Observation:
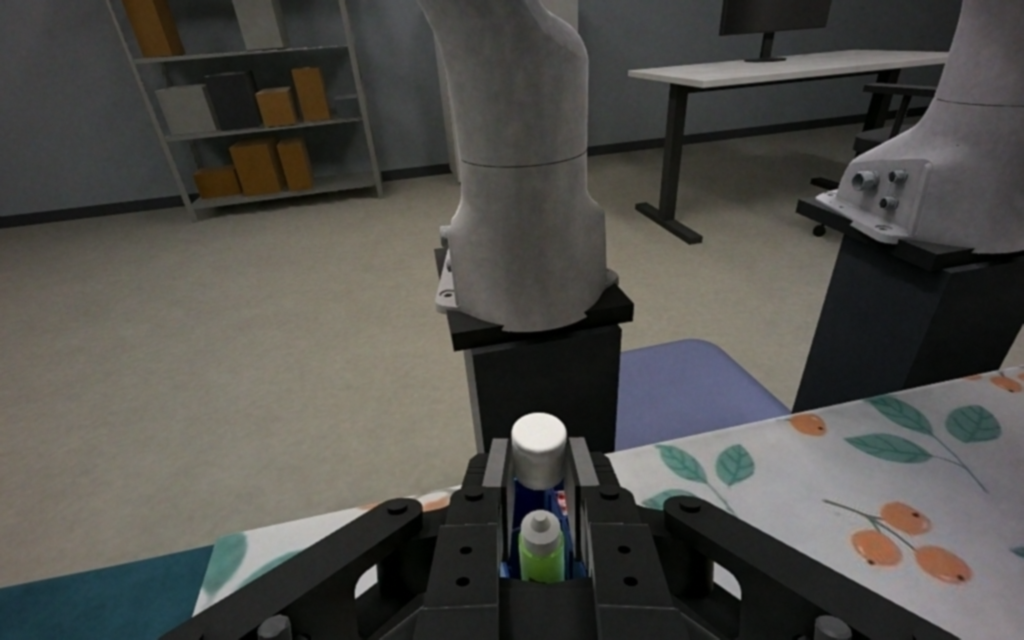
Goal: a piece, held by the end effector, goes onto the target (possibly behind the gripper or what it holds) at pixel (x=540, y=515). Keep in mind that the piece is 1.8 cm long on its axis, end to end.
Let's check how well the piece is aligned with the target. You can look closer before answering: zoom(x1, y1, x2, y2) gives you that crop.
zoom(450, 400, 630, 580)
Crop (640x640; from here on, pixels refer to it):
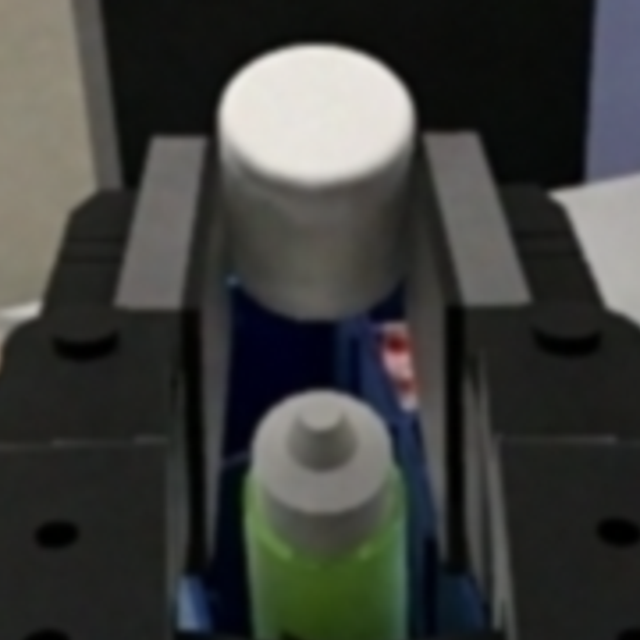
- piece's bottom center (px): (317, 246)
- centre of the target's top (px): (320, 411)
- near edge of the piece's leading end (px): (321, 322)
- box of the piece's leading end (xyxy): [225, 178, 409, 321]
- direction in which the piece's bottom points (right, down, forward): [0.04, 0.85, 0.52]
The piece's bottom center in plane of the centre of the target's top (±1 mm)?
no
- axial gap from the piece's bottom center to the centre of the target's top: 0.029 m
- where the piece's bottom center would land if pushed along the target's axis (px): (326, 441)
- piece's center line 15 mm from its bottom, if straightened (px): (311, 132)
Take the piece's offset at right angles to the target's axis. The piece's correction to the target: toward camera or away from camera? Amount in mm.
Away from camera, 4 mm.
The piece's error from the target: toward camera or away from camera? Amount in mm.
Toward camera, 4 mm.
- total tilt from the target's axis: 2°
